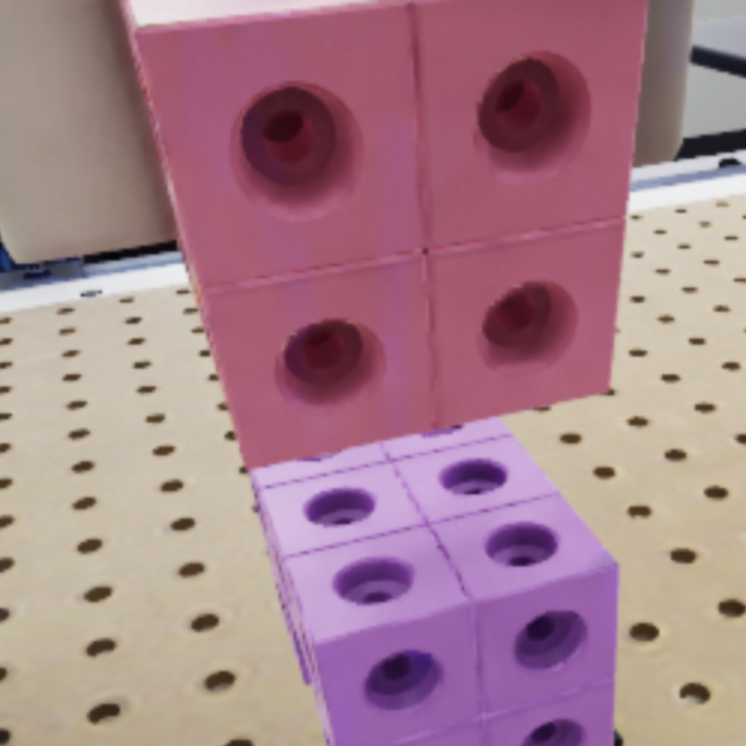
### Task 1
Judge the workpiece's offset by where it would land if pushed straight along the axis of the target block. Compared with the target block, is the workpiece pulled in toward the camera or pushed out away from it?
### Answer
Pulled in
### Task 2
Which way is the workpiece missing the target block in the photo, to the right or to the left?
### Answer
It's missing it to the left.
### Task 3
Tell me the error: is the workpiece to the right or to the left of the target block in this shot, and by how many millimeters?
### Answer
To the left, 2.2 millimeters
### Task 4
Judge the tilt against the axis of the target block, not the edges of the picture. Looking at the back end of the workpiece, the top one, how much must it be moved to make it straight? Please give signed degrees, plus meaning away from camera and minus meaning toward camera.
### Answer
+10°
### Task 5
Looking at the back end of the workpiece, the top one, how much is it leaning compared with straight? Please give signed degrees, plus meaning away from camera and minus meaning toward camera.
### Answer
-10°
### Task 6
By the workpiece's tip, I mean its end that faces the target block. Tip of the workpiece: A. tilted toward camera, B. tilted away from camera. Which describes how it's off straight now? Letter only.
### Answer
B
